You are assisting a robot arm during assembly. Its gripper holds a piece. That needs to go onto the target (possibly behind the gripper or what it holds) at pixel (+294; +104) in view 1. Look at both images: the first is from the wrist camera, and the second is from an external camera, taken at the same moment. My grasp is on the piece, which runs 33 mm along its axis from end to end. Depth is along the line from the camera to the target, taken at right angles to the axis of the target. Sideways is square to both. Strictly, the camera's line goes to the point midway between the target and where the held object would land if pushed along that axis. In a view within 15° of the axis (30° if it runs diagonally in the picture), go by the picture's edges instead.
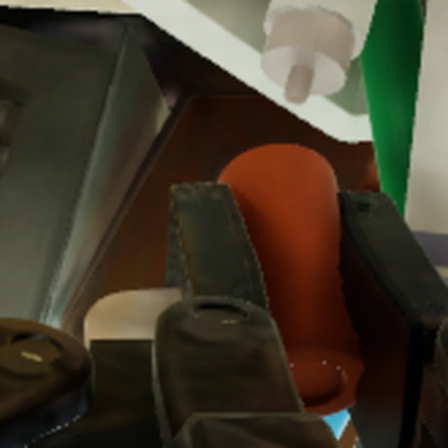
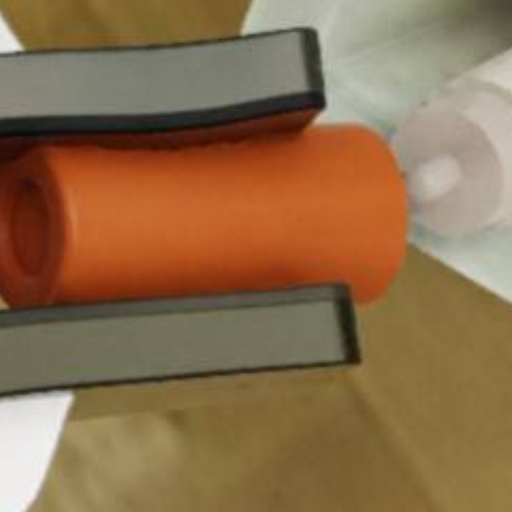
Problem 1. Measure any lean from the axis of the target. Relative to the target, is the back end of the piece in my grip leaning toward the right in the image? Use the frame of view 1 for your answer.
Yes

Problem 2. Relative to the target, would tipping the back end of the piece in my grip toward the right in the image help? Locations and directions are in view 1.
No

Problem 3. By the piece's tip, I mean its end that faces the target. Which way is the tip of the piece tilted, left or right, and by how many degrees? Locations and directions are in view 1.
Left, 15 degrees

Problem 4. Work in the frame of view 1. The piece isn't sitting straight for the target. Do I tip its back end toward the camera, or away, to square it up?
Away

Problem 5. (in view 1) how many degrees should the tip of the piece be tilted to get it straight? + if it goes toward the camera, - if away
+27°

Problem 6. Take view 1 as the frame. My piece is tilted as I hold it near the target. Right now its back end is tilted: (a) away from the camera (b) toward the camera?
b
